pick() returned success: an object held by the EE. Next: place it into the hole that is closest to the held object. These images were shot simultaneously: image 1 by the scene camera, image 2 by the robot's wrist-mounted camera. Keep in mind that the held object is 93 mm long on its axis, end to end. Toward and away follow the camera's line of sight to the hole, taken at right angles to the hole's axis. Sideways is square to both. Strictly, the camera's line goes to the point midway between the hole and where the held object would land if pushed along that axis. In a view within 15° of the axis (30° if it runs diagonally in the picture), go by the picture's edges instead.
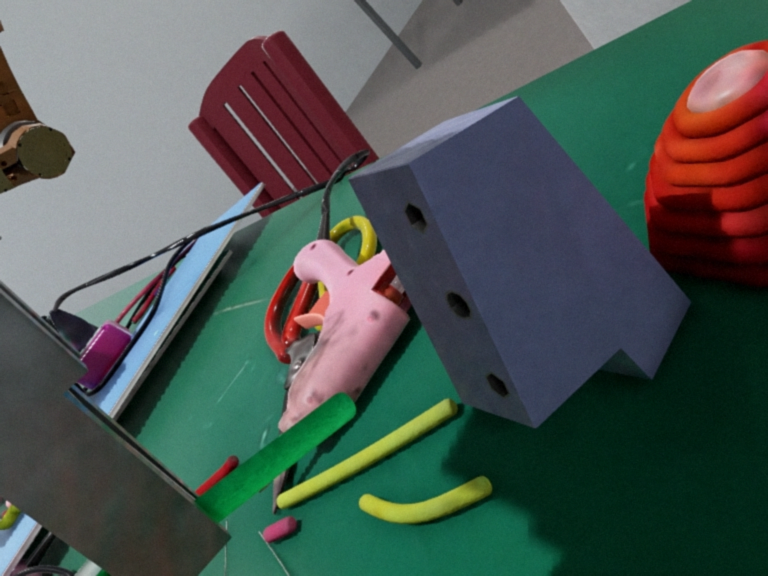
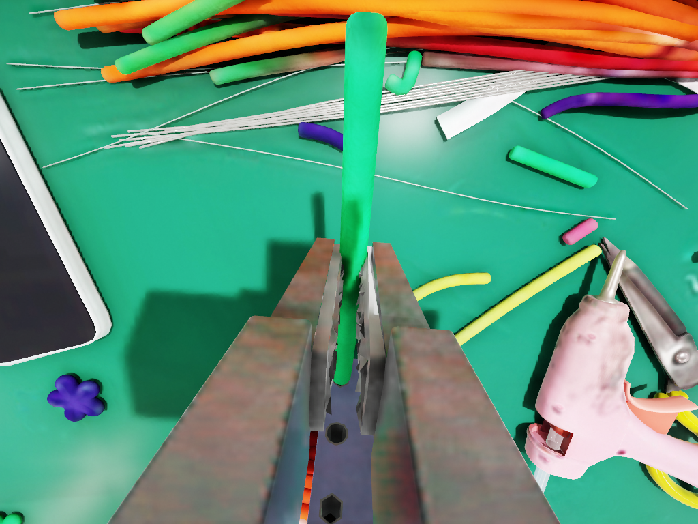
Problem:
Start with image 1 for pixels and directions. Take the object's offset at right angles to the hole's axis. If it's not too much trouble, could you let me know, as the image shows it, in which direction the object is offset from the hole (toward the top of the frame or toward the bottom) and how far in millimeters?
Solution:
Toward the bottom of the frame, 2.0 mm

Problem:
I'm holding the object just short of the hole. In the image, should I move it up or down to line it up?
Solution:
up

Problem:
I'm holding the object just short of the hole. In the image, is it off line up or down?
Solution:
down
